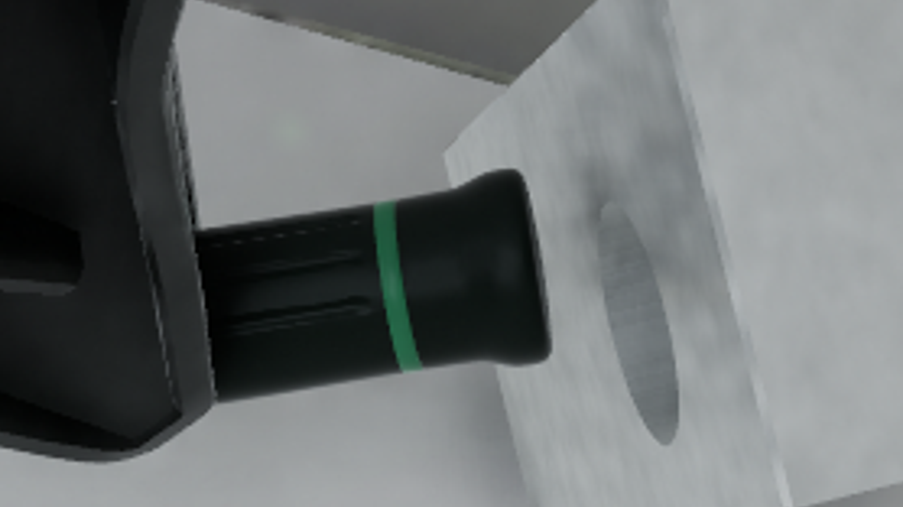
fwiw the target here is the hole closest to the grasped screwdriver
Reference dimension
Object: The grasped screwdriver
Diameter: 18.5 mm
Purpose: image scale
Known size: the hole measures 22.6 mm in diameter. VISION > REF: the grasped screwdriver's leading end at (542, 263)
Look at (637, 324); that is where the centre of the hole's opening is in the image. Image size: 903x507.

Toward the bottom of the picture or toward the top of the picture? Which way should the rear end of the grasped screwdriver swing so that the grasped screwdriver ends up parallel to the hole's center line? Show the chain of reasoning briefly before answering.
Leading end at (542, 263)
30 mm back along its center line: (226, 313)
If it were straight, that would be at (228, 337)
The difference has a component of 24.9 px toward the top of the picture
At about 10.83 px/mm, that's 24.9 / 10.83 = 2.3 mm
Its rear end leans asin(2.3 / 30) = 4° that way, so its leading end points toward the bottom of the picture
Answer: down

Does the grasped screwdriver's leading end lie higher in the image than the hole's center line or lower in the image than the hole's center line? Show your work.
Leading end at (542, 263), hole at (637, 324)
Gap along the axis ≈ 5.6 mm
Pushed straight in, it lands at (599, 250)
Its miss has a component of 81.2 px toward the top of the picture
Scale that way ≈ 10.89 px/mm
Offset = 81.2 / 10.89 = 7.5 mm
Answer: higher

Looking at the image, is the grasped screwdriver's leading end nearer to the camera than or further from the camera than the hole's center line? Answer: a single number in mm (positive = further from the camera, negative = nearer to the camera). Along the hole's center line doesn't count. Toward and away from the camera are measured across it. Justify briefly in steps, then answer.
Leading end at (542, 263), hole at (637, 324)
Gap along the axis ≈ 5.6 mm
Pushed straight in, it lands at (599, 250)
Its miss has a component of 20.2 px further from the camera
Scale that way ≈ 2.46 px/mm
Offset = 20.2 / 2.46 = 8.2 mm
Answer: +8.2

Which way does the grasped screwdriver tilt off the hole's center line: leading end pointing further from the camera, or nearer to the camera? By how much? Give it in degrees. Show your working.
If it were straight, the grasped screwdriver would be seen about 78° from end-on
It's seen about 92° from end-on
Its rear end leans 92 - 78 = 14° further from the camera, so its leading end points nearer to the camera
Answer: nearer, 14°
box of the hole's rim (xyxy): [598, 201, 678, 445]
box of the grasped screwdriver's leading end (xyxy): [526, 166, 557, 360]
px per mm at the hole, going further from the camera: 2.5
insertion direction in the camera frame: [0.96, -0.23, 0.16]
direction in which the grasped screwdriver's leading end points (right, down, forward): [0.99, -0.15, -0.07]
